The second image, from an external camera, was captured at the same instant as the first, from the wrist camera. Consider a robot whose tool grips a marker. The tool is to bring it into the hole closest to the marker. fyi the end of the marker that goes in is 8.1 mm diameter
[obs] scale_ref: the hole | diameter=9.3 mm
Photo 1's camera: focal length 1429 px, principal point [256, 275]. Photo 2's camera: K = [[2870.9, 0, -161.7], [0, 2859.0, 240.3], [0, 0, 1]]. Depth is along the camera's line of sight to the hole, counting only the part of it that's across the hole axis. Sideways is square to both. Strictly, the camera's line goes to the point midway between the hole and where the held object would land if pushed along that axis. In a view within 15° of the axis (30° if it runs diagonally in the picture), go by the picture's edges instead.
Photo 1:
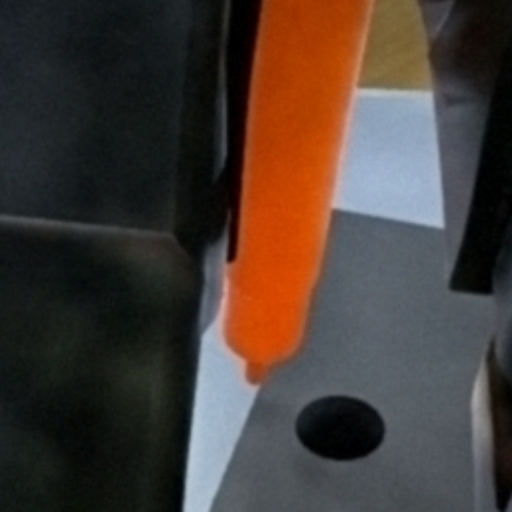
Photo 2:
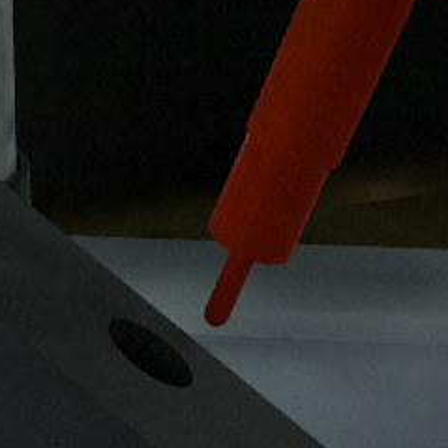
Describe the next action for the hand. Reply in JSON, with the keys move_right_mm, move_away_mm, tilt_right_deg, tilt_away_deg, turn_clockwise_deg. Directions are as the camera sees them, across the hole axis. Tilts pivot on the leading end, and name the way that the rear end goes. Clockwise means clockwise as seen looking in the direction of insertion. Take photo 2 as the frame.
{"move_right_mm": -2.9, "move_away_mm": -9.6, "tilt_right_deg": 13, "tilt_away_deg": 6, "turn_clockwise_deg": 0}
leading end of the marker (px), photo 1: [254, 380]
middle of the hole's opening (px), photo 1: [340, 427]
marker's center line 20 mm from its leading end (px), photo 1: [271, 265]
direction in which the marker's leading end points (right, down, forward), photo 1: [-0.08, 0.59, 0.80]
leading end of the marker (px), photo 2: [212, 324]
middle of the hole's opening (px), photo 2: [150, 352]
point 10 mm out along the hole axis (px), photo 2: [213, 271]
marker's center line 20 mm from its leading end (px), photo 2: [291, 144]
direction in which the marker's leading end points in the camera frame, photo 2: [-0.30, 0.83, 0.46]
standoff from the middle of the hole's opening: 2 mm
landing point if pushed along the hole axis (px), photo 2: [198, 342]
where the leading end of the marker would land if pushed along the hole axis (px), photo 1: [254, 395]

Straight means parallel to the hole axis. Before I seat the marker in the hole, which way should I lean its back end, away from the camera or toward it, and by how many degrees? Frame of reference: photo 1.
Away from the camera, by 13 degrees.

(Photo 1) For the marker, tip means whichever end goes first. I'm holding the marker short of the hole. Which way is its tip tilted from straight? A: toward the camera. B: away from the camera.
B
